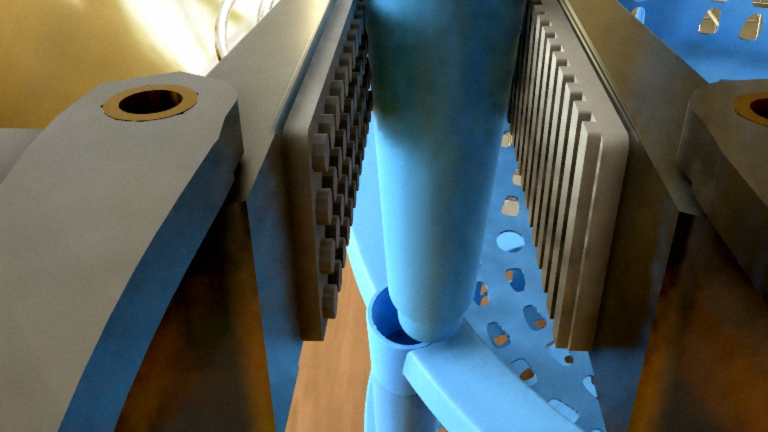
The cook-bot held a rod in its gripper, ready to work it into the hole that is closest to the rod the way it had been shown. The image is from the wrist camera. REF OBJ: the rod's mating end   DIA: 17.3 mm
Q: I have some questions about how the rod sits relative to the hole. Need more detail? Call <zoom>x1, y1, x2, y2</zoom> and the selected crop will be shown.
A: <zoom>280, 120, 590, 430</zoom>
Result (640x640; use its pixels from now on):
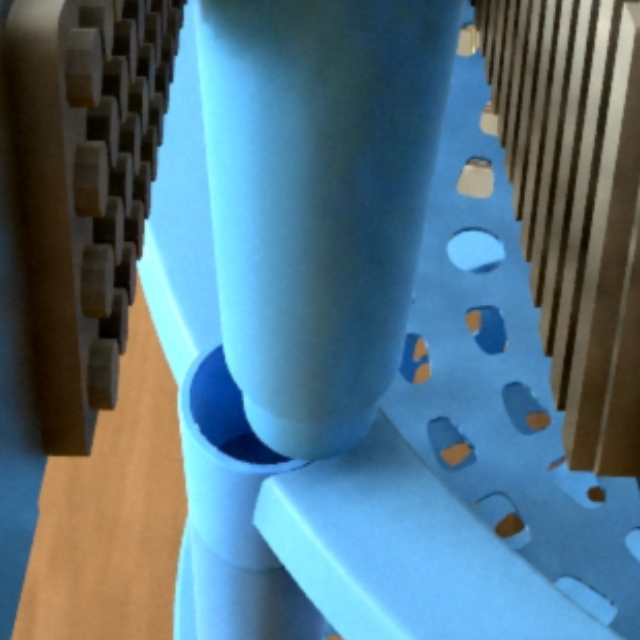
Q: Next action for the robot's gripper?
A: Swing the rod's rear end 8 degrees away from the viewer, pivoting on its lower end. Shift the rod 5.9 mm to the left and 2.3 mm away from the viewer. Then slide it straight in.
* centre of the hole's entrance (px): [265, 396]
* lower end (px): [310, 399]
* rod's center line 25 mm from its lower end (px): [314, 315]
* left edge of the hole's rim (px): [191, 393]
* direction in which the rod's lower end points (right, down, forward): [0.04, 0.50, 0.87]
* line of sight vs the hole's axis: 30 degrees
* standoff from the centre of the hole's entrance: 3.9 mm
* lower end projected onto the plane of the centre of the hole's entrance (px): [309, 414]
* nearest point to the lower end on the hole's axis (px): [265, 381]
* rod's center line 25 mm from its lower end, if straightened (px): [317, 288]
